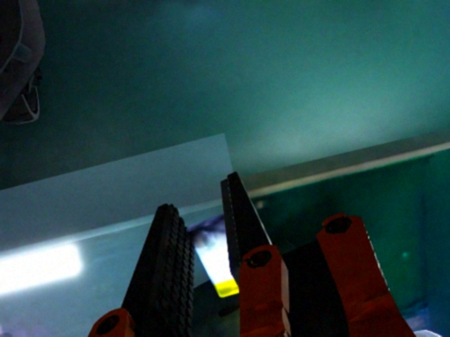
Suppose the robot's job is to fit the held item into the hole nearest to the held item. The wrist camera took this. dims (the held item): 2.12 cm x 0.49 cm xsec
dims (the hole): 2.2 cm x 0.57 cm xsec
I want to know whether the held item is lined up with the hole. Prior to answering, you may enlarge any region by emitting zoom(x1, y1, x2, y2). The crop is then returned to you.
zoom(170, 177, 330, 337)
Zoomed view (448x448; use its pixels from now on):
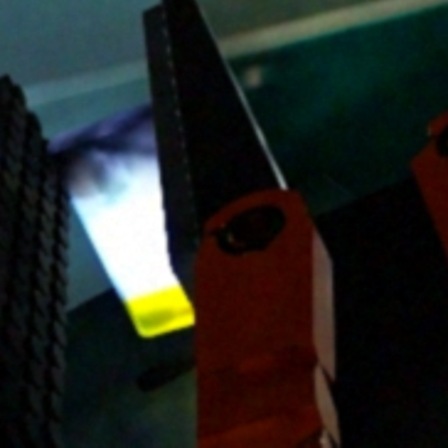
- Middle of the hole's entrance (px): (204, 350)
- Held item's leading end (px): (207, 316)
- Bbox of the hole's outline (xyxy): [136, 309, 271, 390]
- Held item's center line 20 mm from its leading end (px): (148, 199)
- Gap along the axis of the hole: 6 mm
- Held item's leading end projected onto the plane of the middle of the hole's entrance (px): (222, 349)
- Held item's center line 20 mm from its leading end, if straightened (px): (152, 200)

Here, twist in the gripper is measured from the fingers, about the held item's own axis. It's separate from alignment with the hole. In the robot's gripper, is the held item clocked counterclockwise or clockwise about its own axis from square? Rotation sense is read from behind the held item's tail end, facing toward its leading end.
Clockwise

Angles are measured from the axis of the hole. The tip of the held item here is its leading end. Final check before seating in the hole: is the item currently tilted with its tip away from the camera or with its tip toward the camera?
It is tilted with its tip 4° toward the camera.

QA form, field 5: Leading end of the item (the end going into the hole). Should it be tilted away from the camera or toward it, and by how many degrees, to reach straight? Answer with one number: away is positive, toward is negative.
4°

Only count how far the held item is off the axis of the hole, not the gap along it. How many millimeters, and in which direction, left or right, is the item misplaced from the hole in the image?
2 mm, right

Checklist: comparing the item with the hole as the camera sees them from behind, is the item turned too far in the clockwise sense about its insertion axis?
Yes

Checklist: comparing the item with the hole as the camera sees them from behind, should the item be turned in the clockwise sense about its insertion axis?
No

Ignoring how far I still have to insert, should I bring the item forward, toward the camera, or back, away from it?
I should bring it back.

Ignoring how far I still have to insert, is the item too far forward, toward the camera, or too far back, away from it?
It's too far forward.
